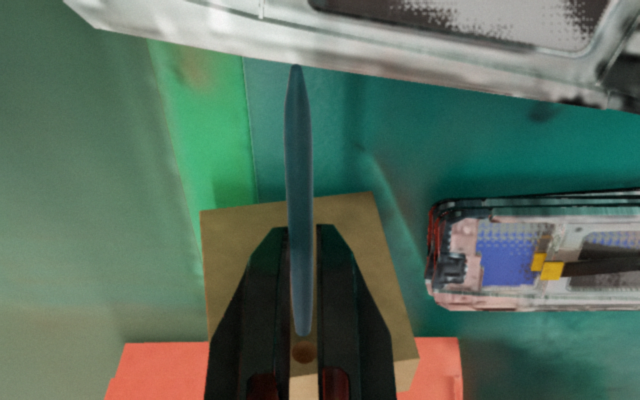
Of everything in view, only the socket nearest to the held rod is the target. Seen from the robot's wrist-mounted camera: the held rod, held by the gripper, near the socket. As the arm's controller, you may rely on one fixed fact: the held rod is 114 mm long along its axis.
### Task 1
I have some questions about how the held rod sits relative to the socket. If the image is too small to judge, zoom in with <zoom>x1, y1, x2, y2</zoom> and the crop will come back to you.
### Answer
<zoom>270, 270, 380, 380</zoom>
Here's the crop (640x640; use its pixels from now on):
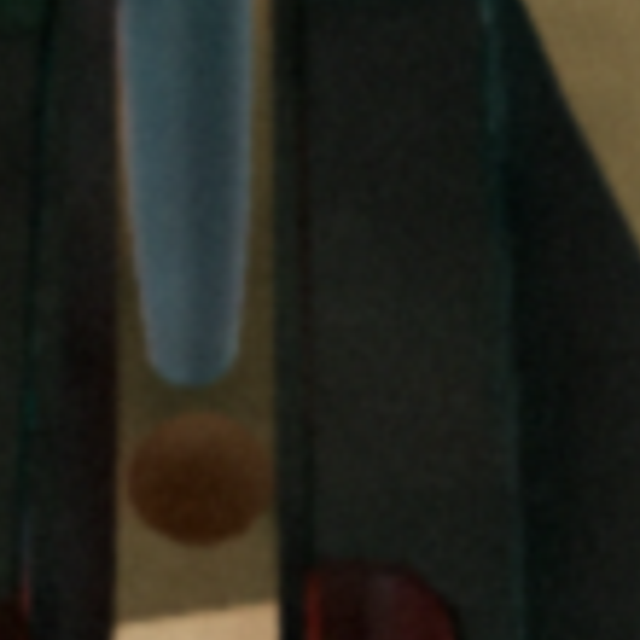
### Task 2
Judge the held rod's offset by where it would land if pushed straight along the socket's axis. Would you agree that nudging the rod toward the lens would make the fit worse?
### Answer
No
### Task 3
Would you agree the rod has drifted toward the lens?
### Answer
No
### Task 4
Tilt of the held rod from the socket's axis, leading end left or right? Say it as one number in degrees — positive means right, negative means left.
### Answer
+1.5
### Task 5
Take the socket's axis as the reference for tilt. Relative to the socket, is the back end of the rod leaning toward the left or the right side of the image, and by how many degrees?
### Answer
Toward the left side, 1.5 degrees
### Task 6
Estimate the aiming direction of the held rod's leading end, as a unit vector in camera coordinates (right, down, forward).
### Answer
[-0.01, 0.63, 0.77]
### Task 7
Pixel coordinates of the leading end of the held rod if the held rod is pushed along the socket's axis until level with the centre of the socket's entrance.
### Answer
(191, 376)
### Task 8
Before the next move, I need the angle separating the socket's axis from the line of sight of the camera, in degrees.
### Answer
25.0 degrees
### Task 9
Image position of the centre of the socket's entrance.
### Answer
(199, 478)
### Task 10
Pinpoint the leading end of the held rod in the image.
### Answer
(192, 356)
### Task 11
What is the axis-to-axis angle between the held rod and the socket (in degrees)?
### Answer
1.9 degrees
